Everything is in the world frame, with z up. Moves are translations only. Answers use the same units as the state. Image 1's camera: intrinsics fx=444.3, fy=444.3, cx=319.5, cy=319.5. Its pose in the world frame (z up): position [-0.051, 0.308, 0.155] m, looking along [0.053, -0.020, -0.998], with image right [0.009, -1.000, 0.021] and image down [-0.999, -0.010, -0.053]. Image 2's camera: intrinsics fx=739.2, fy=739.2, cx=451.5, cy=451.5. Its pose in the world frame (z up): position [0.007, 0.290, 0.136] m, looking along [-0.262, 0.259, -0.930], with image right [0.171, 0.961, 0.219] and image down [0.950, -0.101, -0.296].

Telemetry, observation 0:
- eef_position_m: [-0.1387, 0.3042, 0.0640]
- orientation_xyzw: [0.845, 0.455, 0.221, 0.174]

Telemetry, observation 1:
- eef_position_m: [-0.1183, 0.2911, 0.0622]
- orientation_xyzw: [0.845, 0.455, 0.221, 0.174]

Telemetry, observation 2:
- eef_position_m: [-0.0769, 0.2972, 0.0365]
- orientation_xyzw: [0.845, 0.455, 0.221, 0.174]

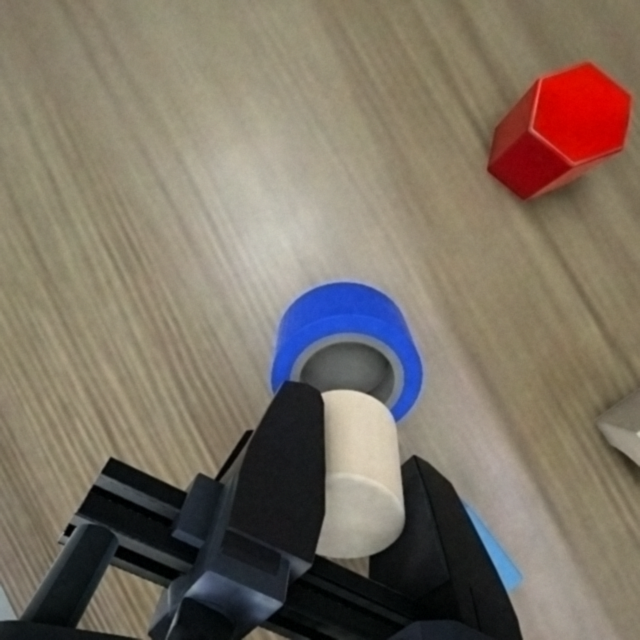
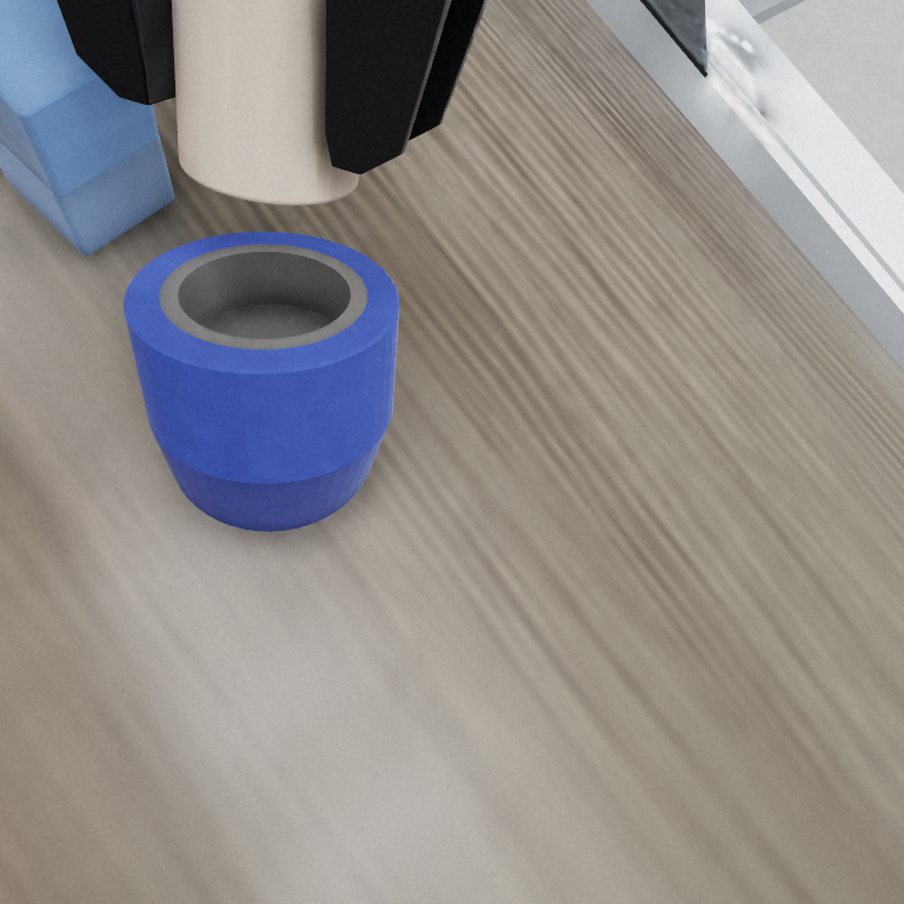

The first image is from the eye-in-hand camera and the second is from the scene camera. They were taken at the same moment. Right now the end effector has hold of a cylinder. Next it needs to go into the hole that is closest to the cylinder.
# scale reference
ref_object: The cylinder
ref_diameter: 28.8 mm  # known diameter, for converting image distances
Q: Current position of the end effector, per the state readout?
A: [-0.0769, 0.2972, 0.0365]
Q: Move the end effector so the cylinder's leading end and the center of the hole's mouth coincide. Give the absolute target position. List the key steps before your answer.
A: Now at [-0.0769, 0.2972, 0.0365]
Move by [0.0112, -0.0022, -0.0198]
x: -0.0769 + 0.0112 = -0.0657
y: 0.2972 - 0.0022 = 0.2950
z: 0.0365 - 0.0198 = 0.0167
=> [-0.0657, 0.2950, 0.0167]
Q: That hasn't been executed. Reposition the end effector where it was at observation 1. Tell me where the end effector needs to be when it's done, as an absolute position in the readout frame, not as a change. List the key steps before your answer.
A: Now at [-0.0769, 0.2972, 0.0365]
Move by [-0.0414, -0.0061, 0.0257]
x: -0.0769 - 0.0414 = -0.1183
y: 0.2972 - 0.0061 = 0.2911
z: 0.0365 + 0.0257 = 0.0622
=> [-0.1183, 0.2911, 0.0622]
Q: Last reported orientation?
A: [0.845, 0.455, 0.221, 0.174]
